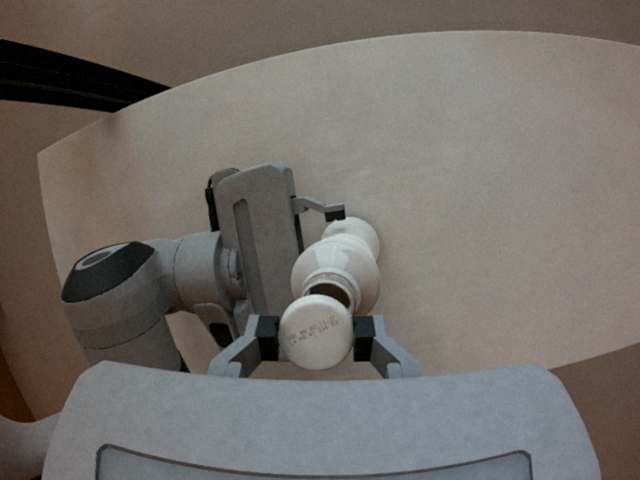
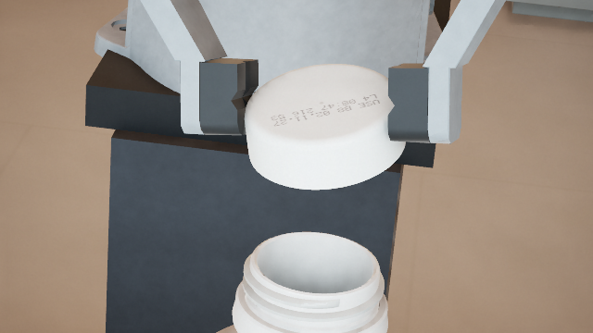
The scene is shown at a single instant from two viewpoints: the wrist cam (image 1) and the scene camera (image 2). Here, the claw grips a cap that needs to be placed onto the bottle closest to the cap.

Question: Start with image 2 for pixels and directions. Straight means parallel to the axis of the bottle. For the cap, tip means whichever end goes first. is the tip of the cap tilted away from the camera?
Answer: yes

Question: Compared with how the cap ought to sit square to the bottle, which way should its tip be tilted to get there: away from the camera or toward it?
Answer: Toward it

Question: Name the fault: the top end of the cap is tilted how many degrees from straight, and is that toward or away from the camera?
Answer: 8 degrees toward the camera

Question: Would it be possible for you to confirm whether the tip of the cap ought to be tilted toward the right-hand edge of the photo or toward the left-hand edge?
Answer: It ought to be tilted toward the left-hand edge.

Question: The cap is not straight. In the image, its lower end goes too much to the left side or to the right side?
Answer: right
